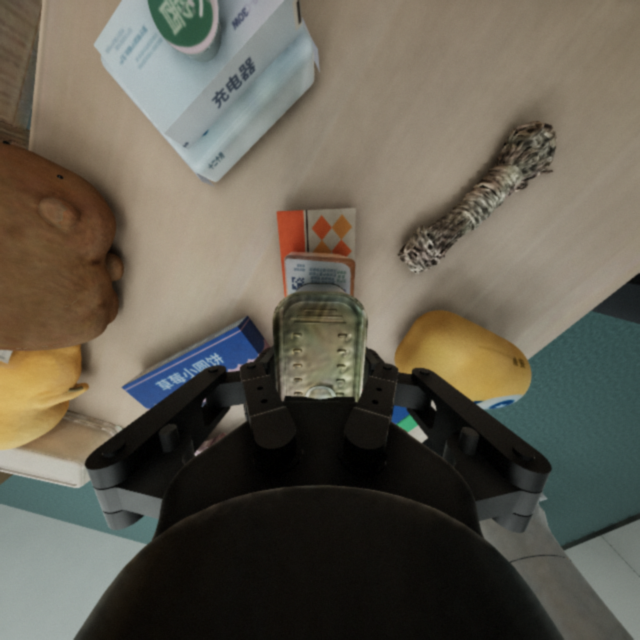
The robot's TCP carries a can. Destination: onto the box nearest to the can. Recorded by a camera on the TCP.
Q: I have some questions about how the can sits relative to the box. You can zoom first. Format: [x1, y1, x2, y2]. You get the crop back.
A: [210, 140, 490, 420]
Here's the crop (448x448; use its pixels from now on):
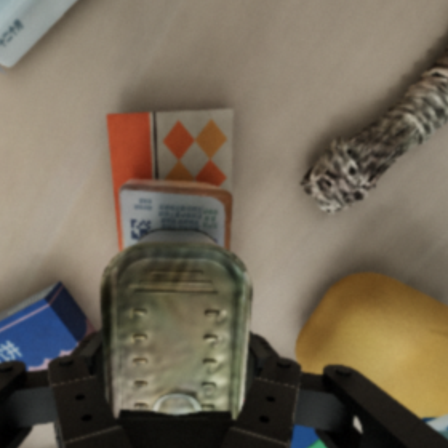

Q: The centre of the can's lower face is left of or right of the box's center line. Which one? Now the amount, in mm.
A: Right, 1 mm

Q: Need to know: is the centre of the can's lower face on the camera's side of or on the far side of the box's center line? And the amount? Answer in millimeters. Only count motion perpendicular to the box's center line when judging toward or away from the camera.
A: Camera's side, 1 mm

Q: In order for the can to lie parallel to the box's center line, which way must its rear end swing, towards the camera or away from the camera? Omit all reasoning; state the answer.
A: Away

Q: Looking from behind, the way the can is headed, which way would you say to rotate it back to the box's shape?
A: Counterclockwise.

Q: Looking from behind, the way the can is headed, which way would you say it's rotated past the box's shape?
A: Clockwise.

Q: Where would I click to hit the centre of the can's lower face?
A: (175, 304)

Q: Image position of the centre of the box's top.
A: (175, 272)

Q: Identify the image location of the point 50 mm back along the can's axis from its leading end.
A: (175, 337)

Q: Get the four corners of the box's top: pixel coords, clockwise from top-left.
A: (102, 113), (236, 107), (227, 386), (132, 388)

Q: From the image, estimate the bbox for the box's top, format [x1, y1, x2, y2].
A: [102, 107, 236, 388]

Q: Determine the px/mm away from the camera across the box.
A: 1.1

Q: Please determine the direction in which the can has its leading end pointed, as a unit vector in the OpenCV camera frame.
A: [0.00, -0.27, 0.96]

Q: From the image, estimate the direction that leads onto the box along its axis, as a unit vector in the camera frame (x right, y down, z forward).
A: [0.00, -0.38, 0.92]

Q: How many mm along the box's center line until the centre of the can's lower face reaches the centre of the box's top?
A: Hard to tell at this size: roughly 41 to 68 mm. A closer look would settle it.

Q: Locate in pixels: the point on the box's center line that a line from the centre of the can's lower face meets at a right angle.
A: (174, 305)

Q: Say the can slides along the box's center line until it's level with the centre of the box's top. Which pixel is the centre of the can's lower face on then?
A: (176, 271)

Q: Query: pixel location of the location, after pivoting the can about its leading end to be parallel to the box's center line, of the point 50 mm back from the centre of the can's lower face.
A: (175, 348)
